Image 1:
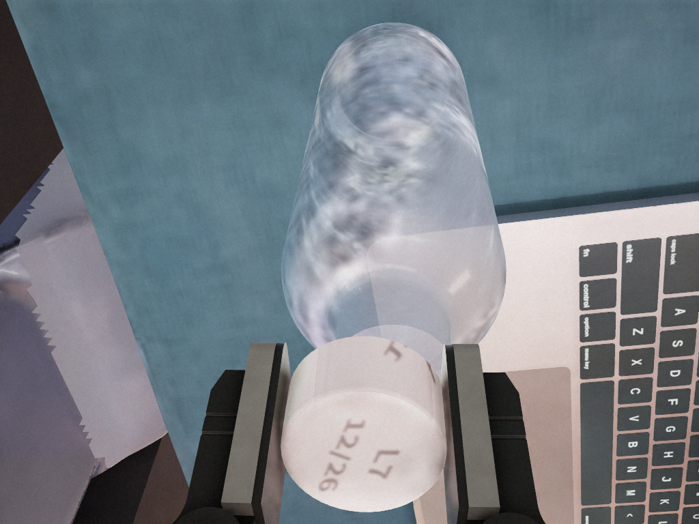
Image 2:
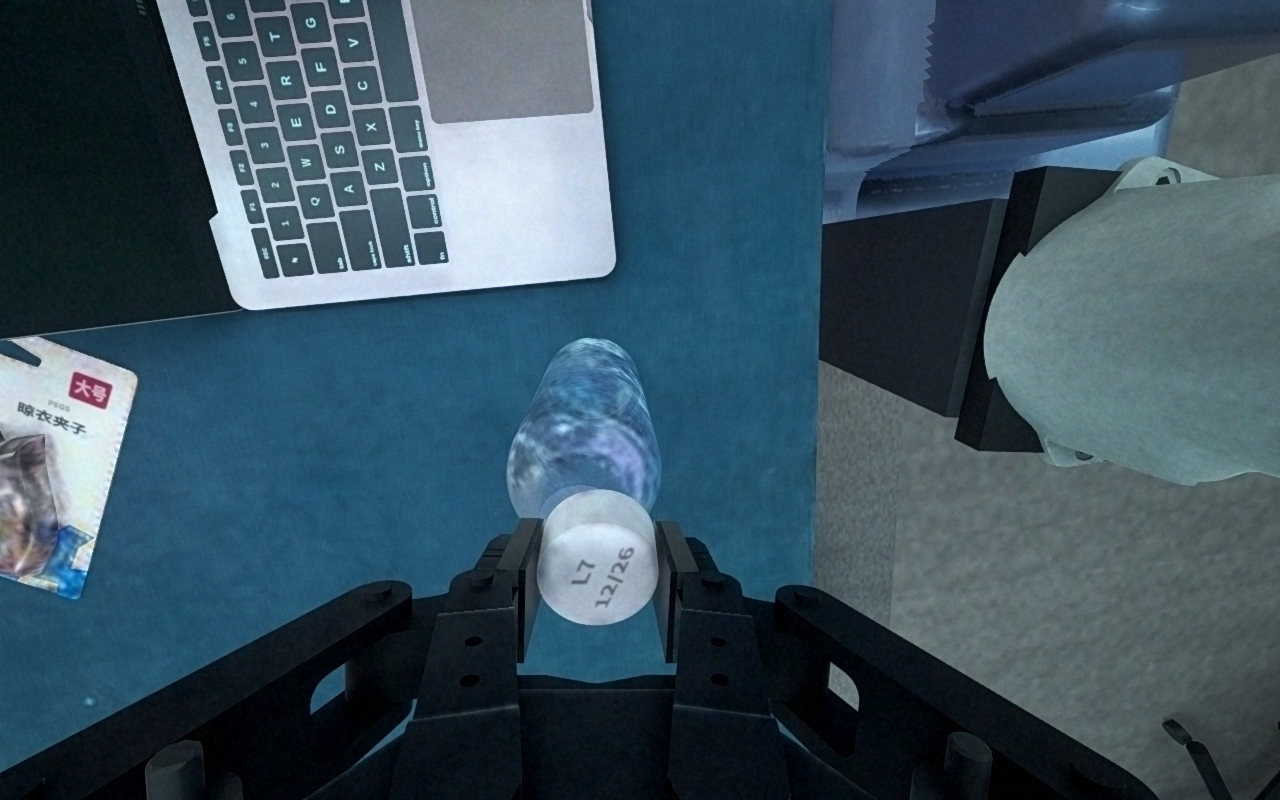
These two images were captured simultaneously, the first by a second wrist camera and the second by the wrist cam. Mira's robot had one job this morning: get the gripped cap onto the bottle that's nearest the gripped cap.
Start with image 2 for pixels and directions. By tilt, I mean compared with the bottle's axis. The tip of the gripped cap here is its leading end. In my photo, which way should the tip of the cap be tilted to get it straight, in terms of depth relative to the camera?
Away from the camera

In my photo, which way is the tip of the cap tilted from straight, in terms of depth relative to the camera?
Toward the camera

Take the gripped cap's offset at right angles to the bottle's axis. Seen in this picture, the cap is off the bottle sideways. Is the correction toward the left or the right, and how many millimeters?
Toward the left, 5.6 mm

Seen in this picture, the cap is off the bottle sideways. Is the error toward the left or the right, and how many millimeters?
Toward the right, 5.6 mm
